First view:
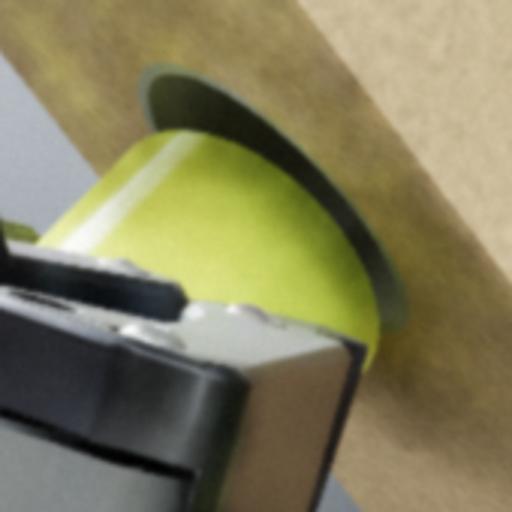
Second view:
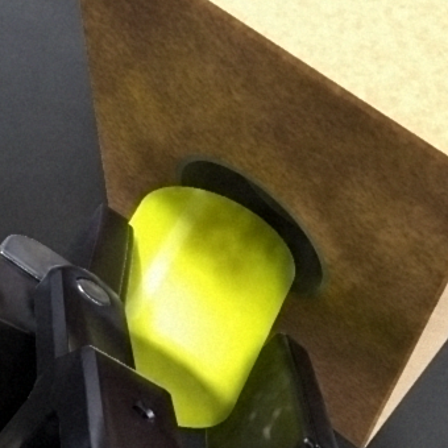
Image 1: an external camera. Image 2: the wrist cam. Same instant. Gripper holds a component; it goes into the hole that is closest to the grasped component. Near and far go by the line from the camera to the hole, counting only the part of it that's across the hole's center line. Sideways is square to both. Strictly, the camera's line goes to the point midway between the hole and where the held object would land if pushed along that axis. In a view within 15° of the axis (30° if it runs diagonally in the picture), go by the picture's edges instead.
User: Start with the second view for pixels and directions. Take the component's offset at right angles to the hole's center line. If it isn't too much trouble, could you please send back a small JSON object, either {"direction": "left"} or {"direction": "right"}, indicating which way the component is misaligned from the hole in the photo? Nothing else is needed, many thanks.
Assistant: {"direction": "left"}
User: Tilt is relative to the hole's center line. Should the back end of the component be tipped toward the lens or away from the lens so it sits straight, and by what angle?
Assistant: Away from the lens, 10°
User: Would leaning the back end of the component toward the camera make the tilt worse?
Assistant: Yes
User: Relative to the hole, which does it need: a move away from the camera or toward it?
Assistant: toward
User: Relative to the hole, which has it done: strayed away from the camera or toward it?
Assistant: away
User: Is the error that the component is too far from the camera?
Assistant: Yes
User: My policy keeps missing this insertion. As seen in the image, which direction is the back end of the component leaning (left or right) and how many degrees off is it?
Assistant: Right, 13 degrees
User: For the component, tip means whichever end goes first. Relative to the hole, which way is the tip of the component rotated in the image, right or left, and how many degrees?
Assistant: Left, 13 degrees
